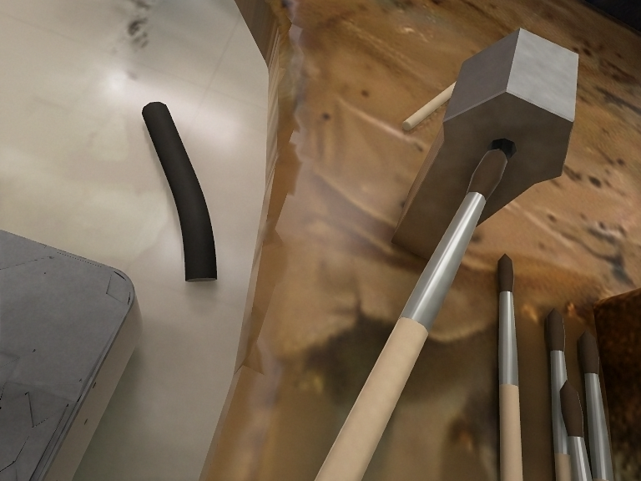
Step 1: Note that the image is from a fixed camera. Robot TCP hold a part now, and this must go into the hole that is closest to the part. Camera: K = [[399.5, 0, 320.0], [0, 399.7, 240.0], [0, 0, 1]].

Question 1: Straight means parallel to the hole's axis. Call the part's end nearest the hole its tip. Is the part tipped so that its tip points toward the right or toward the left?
Its tip points toward the right.
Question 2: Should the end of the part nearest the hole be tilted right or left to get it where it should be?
left
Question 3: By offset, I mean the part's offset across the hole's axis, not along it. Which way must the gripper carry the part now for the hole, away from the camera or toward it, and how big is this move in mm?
Away from the camera, 2 mm.
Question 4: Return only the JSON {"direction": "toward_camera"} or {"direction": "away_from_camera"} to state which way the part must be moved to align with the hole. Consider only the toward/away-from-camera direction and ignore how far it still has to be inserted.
{"direction": "away_from_camera"}
